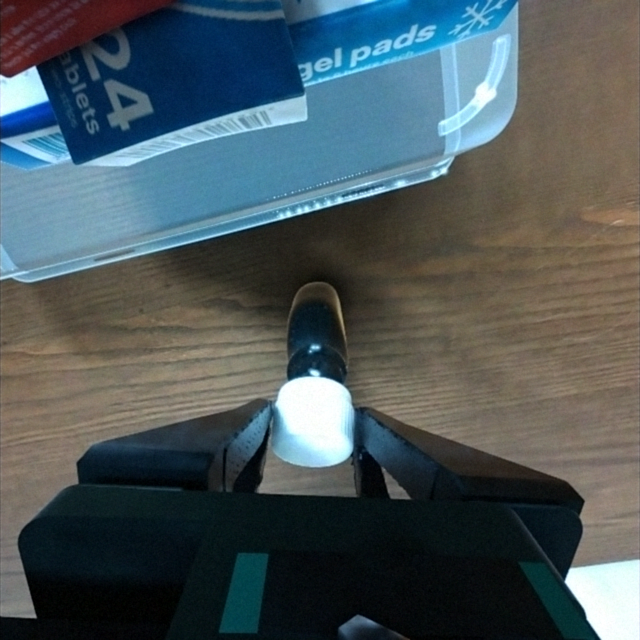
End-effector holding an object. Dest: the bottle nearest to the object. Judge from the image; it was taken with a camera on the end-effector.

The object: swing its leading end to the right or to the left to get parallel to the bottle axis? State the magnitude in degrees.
Left, 0.4°
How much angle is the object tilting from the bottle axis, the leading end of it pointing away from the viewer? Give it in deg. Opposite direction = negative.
-23.0
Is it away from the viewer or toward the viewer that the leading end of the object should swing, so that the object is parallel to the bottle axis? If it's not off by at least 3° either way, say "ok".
Away
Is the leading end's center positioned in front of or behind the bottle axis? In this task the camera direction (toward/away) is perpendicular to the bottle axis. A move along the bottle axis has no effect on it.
In front
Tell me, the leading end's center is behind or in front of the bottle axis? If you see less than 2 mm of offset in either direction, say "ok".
In front
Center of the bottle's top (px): (315, 390)
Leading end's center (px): (314, 398)
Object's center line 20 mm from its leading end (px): (311, 447)
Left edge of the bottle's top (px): (288, 388)
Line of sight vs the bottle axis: 32.2°
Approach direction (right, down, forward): [0.02, -0.34, 0.94]
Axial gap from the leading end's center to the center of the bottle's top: 14.0 mm
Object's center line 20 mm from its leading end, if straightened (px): (312, 432)
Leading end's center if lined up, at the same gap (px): (314, 409)
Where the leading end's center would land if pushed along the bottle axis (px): (315, 380)
